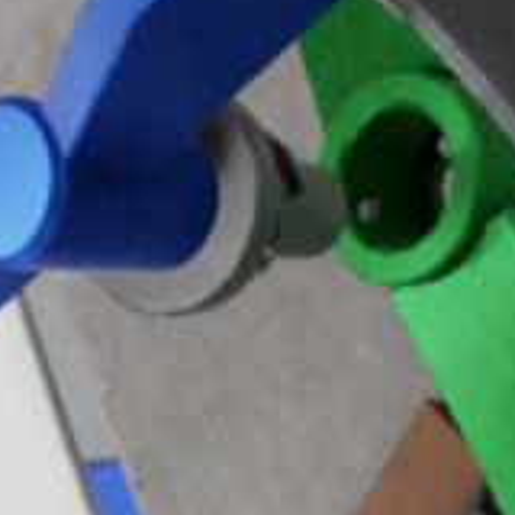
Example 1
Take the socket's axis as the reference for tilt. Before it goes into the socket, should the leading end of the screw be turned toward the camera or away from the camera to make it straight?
toward
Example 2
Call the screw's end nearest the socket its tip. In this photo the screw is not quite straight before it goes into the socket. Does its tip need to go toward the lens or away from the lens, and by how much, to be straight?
Toward the lens, 14°
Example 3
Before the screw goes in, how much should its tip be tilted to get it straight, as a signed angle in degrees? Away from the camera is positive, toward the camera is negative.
-14°
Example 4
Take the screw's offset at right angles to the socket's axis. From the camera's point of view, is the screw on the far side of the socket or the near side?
The near side
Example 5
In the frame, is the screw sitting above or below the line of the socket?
Below
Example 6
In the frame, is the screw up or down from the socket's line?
It's down from the line in the frame.
